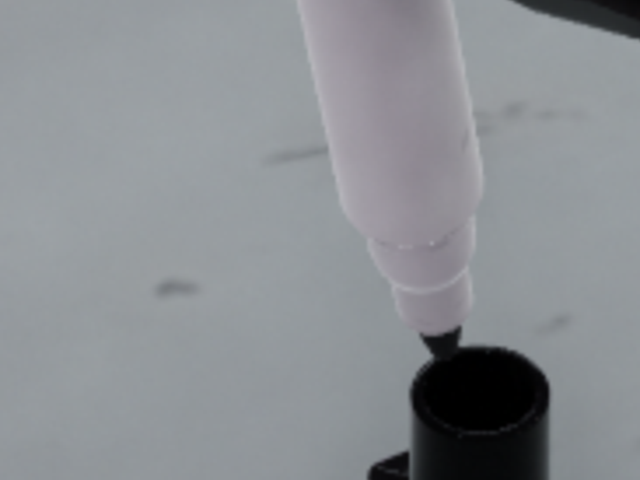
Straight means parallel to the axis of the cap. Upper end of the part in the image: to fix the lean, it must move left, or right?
right

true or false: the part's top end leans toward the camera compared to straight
true

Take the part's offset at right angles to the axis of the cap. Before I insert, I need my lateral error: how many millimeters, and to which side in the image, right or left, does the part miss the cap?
2.3 mm, left
